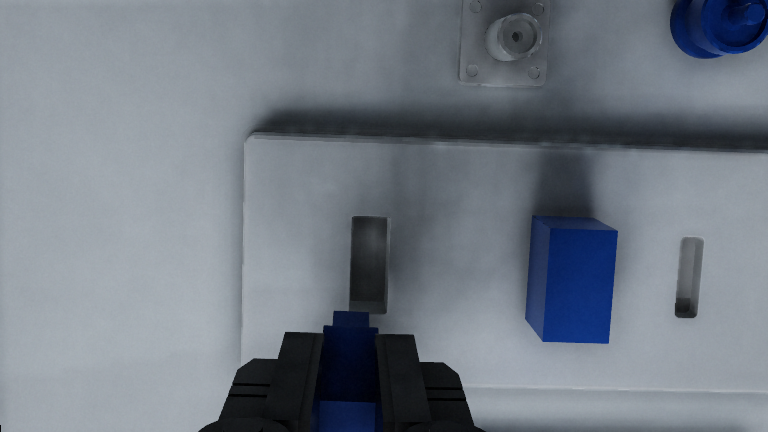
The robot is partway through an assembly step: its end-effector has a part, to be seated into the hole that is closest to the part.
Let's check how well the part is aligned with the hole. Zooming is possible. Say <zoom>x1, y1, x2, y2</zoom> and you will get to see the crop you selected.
<zoom>210, 112, 530, 432</zoom>
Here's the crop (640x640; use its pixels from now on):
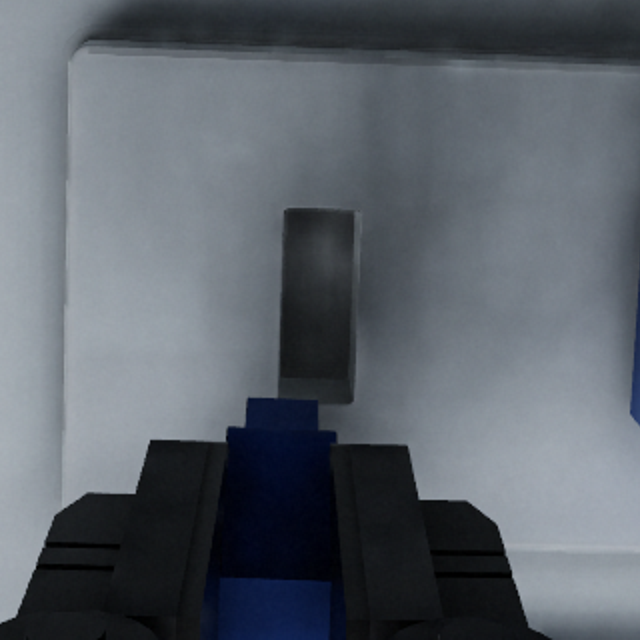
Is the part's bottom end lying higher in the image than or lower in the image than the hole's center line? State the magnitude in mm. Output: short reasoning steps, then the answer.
Leading end at (278, 486), hole at (318, 307)
Gap along the axis ≈ 7.5 mm
Pushed straight in, it lands at (277, 464)
Its miss has a component of 156.5 px toward the bottom of the picture
Scale that way ≈ 9.83 px/mm
Offset = 156.5 / 9.83 = 15.9 mm
So: lower, 15.9 mm
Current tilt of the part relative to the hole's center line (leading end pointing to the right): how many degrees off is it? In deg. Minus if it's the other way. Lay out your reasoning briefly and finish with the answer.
Leading end at (278, 486)
20 mm back along its center line: (274, 595)
If it were straight, that would be at (280, 558)
The difference has a component of 5.6 px to the left
At about 11.81 px/mm, that's 5.6 / 11.81 = 0.5 mm
Its back end leans asin(0.5 / 20) = 1° that way, so its leading end points to the right
So: 1
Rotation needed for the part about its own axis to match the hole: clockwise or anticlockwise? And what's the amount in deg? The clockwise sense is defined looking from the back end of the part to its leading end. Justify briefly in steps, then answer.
Across its leading end, its midline runs from (243, 485) to (313, 488)
Matched to the hole, that would run from (243, 486) to (313, 487)
So it's rolled about 2° clockwise
So: anticlockwise, 2°
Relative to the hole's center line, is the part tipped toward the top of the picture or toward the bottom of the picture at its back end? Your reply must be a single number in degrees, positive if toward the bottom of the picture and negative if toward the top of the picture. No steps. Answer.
10
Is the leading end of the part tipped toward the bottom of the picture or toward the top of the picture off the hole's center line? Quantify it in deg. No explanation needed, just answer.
up, 10°
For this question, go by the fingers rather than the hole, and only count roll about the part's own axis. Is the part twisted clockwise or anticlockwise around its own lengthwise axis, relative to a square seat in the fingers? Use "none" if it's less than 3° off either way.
none
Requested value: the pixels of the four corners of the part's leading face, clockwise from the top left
(247, 397), (318, 400), (308, 573), (239, 571)
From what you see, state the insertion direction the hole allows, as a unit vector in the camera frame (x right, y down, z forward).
[-0.05, -0.15, 0.99]
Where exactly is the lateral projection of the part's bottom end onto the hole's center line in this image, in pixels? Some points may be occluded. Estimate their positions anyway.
(320, 323)
